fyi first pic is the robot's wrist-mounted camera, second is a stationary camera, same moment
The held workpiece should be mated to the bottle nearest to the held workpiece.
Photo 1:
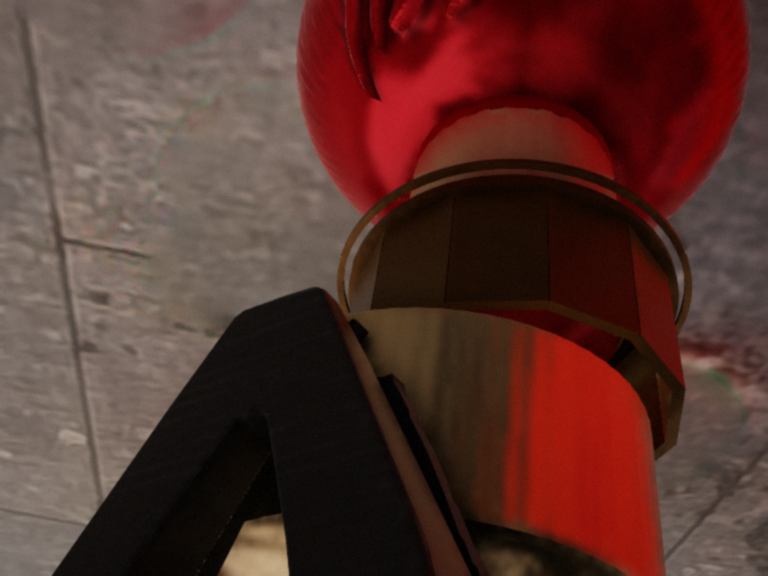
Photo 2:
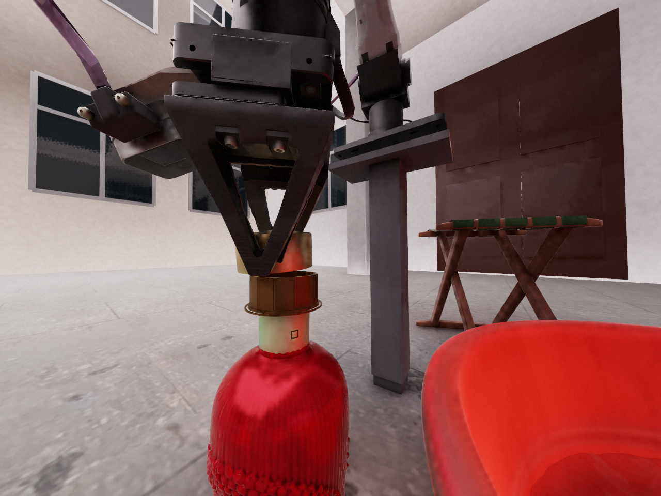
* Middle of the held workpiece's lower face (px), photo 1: [443, 428]
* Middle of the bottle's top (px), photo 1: [505, 416]
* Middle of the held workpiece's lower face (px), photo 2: [276, 268]
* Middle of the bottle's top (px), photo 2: [284, 273]
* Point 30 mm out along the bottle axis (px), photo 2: [284, 226]
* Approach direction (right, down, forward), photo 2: [0.01, 1.00, -0.02]
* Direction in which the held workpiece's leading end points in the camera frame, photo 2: [0.06, 1.00, 0.04]
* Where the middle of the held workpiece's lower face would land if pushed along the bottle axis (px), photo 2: [276, 273]
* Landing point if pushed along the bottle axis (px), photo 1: [445, 407]

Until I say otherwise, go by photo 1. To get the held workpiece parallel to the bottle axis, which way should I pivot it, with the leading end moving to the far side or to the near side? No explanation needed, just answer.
Far side

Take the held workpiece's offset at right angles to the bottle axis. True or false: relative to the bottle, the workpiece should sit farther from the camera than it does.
True

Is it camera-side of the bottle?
Yes.

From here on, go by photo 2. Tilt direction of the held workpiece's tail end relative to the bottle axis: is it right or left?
Left

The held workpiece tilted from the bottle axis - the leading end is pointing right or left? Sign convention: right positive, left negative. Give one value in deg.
4

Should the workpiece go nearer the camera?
Yes

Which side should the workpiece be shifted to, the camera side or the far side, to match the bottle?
The camera side, 5.3 mm.
